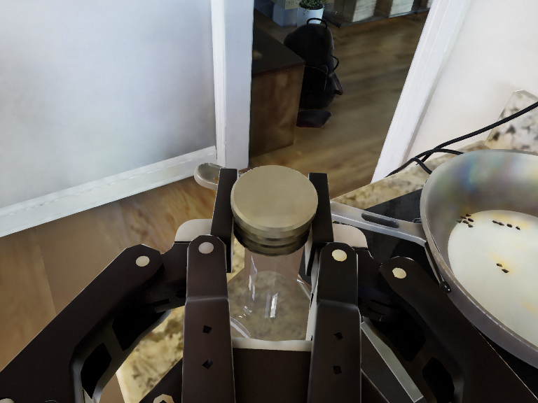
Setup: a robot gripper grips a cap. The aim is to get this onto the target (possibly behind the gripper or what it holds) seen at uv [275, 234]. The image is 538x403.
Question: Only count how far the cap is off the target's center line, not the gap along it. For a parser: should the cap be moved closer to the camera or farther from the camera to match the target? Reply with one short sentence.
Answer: It should be moved farther from the camera.
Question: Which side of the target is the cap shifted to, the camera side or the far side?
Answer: The camera side, 3.8 mm.
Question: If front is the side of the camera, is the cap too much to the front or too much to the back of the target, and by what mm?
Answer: Too much to the front, 3.8 mm.
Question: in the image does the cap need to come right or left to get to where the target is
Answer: right
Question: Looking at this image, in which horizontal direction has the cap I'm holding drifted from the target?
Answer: To the left.
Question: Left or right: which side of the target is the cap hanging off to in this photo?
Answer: left
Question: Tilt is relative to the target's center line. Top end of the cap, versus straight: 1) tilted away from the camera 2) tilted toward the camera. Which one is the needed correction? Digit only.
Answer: 1
